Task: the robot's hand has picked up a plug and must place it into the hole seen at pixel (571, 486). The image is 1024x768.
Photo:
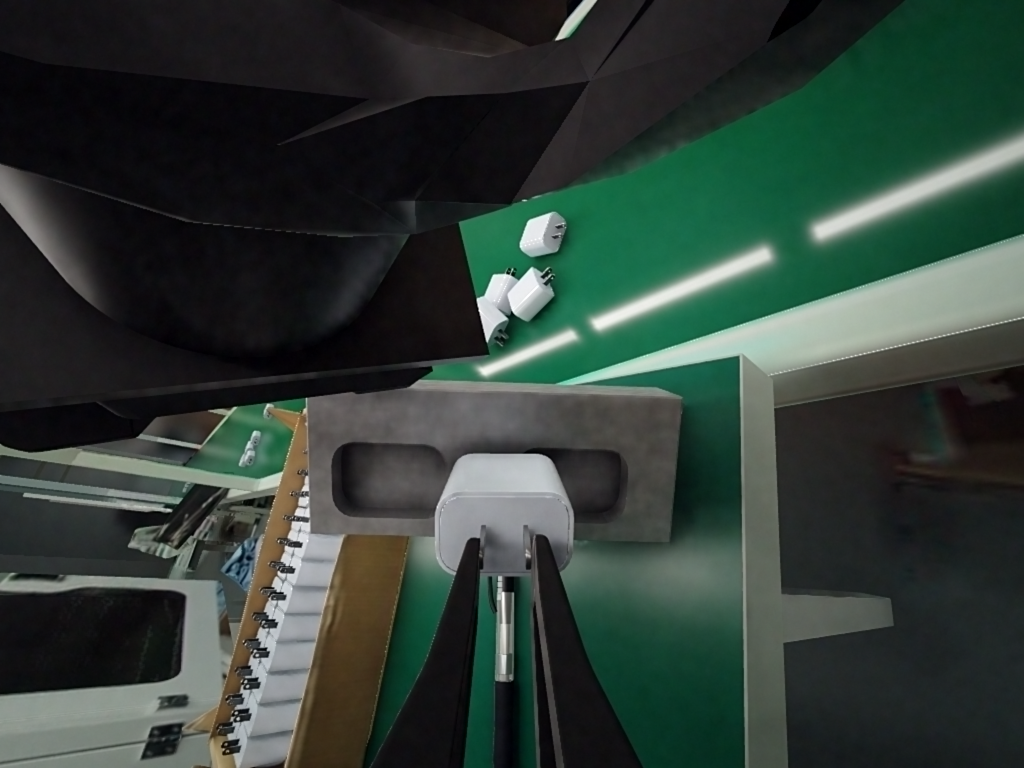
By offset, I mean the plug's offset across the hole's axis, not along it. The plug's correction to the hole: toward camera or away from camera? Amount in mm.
Away from camera, 8.3 mm.
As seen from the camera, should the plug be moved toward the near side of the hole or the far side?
far
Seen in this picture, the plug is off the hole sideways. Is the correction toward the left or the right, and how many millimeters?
Toward the right, 26.9 mm
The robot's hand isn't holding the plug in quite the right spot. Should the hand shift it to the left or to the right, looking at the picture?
It should shift it to the right.
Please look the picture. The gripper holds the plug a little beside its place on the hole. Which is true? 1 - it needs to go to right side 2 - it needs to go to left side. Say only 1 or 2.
1
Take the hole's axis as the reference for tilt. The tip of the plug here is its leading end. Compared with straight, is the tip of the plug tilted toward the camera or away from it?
The tip is tilted 1.6° away from the camera.
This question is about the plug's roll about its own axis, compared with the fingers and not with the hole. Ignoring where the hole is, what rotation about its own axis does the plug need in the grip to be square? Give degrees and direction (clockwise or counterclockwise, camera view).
1.6° clockwise
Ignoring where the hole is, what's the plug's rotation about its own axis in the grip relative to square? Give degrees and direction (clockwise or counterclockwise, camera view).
1.6° counterclockwise
